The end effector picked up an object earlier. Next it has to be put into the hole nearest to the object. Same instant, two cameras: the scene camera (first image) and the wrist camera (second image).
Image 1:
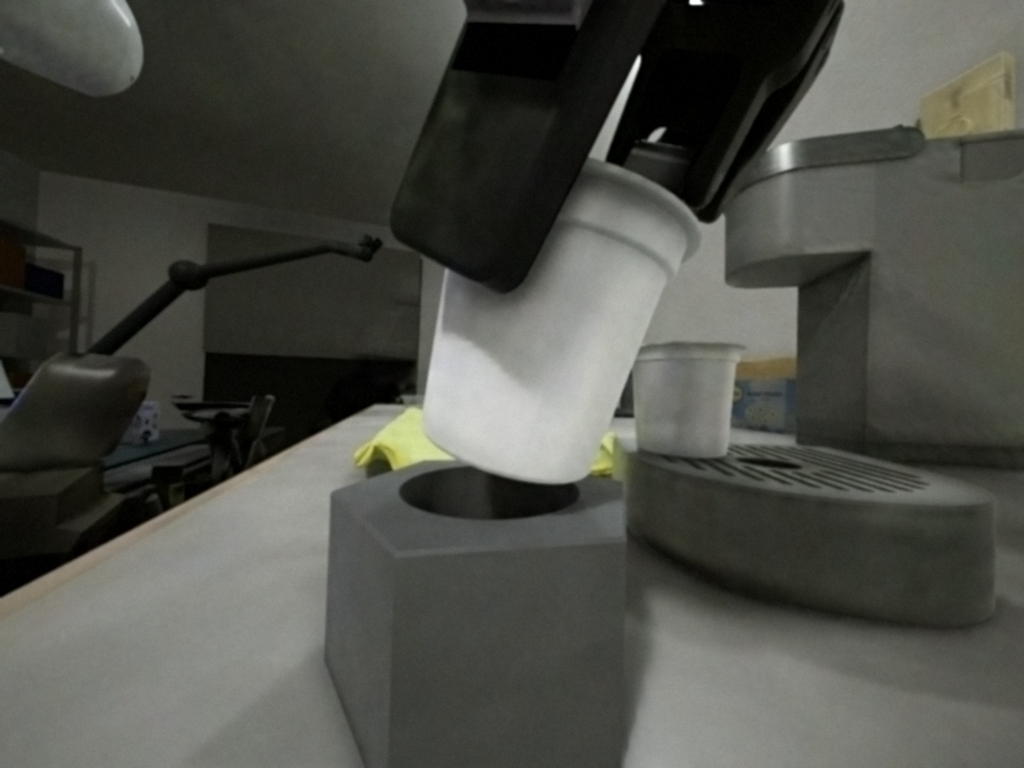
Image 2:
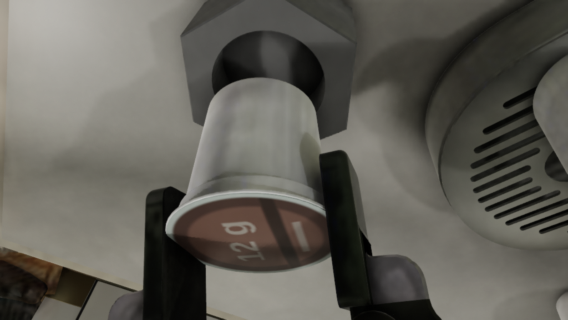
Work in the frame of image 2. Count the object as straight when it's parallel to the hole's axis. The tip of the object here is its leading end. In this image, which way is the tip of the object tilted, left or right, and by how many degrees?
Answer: Left, 7 degrees
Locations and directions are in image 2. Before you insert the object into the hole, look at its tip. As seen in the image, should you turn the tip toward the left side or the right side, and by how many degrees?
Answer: The right side, 7 degrees
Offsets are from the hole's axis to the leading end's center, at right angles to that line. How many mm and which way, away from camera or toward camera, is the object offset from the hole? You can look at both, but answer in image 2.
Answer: 5.8 mm away from the camera.
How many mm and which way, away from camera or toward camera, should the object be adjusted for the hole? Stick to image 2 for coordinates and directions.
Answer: 5.8 mm toward the camera.
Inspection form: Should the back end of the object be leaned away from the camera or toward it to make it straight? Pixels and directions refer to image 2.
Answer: The back end should be leaned 14° toward the camera.
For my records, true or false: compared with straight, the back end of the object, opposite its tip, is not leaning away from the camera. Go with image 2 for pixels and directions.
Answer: False
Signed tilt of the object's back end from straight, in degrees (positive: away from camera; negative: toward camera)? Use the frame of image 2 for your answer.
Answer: +14°
